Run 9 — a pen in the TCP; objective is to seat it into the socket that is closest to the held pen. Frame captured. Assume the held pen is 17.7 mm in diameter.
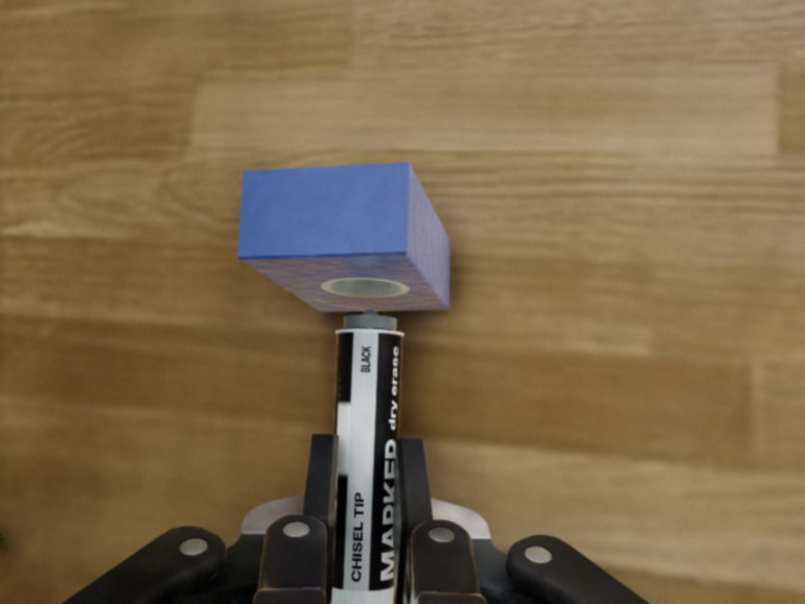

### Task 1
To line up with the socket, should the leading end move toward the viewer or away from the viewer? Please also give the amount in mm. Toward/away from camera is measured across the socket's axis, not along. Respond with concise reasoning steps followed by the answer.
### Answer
Leading end at (370, 308), socket at (365, 288)
Gap along the axis ≈ 4.0 mm
Pushed straight in, it lands at (371, 293)
Its miss has a component of 5.3 px away from the viewer
Scale that way ≈ 0.84 px/mm
Offset = 5.3 / 0.84 = 6.3 mm
=> Toward, 6.3 mm
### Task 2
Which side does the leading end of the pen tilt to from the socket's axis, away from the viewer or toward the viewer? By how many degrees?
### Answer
Toward, 4 degrees
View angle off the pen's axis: 82 degrees
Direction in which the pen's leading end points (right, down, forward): [0.03, -0.99, 0.14]
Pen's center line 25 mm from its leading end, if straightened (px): (367, 404)
